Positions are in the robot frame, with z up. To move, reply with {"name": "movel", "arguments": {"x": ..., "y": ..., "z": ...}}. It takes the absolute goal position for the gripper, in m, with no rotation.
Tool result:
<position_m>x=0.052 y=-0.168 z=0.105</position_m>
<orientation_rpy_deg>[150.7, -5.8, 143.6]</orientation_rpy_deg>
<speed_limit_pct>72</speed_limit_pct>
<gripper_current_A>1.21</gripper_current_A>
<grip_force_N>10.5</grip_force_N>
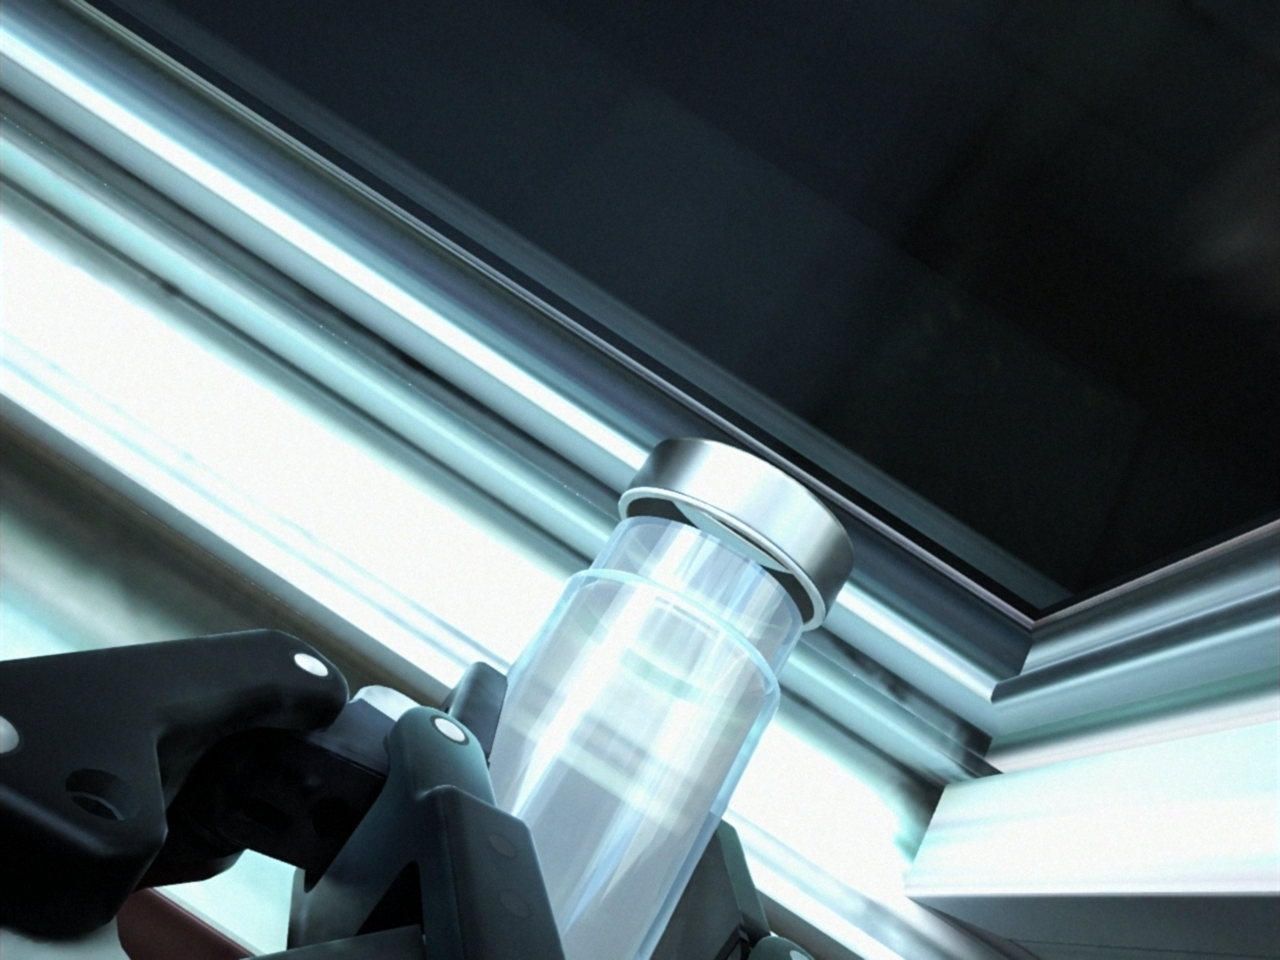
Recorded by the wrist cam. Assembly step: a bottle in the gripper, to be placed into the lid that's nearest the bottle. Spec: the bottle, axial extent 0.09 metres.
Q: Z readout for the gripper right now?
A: 0.105
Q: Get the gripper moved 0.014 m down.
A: {"name": "movel", "arguments": {"x": 0.052, "y": -0.168, "z": 0.091}}
